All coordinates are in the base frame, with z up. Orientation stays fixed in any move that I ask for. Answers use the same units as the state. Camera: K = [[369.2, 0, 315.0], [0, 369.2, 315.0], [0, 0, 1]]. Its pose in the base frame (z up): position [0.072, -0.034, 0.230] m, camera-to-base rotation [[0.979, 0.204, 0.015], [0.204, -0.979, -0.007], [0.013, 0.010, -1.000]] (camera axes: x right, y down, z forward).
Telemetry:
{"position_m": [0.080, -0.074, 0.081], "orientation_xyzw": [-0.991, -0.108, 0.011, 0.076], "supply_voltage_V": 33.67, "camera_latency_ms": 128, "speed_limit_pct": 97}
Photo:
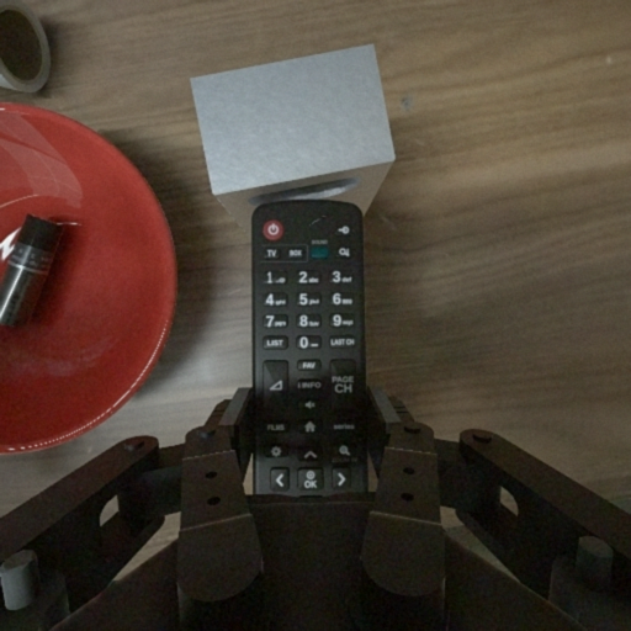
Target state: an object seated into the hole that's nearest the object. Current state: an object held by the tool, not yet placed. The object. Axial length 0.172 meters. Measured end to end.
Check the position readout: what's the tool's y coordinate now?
-0.074
